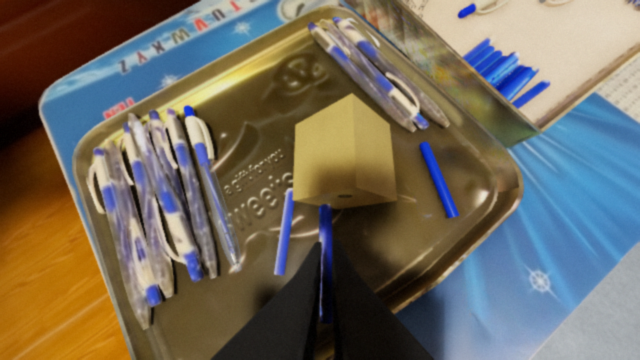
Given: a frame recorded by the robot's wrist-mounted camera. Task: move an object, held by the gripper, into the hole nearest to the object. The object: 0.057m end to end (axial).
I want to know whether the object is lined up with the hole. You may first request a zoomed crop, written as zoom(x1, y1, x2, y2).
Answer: zoom(270, 180, 370, 280)
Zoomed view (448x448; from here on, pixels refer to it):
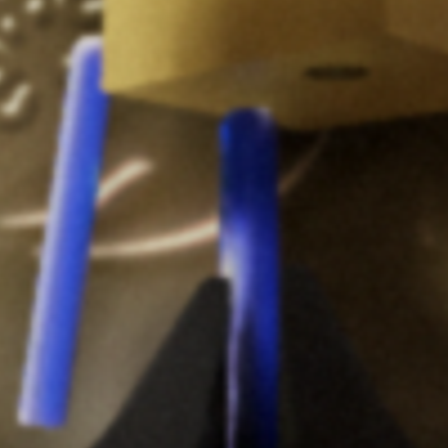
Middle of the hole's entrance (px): (337, 72)
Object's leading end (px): (248, 107)
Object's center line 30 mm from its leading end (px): (250, 374)
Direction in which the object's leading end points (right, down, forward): [0.00, -0.99, 0.14]
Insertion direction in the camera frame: [0.00, -0.96, 0.29]
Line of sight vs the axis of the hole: 77 degrees
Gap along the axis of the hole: 4 mm
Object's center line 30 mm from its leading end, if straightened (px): (249, 381)

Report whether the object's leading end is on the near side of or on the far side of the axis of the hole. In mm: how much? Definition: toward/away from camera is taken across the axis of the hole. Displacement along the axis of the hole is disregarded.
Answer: Unclear from this view: probably between 8 mm to the near side and 2 mm to the far side. A closer look or another angle would help.

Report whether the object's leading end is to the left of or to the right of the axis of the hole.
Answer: Left

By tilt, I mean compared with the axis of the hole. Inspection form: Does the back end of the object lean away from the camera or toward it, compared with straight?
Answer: The back end leans 9° away from the camera.
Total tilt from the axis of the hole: 9 degrees
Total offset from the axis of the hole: 10 mm
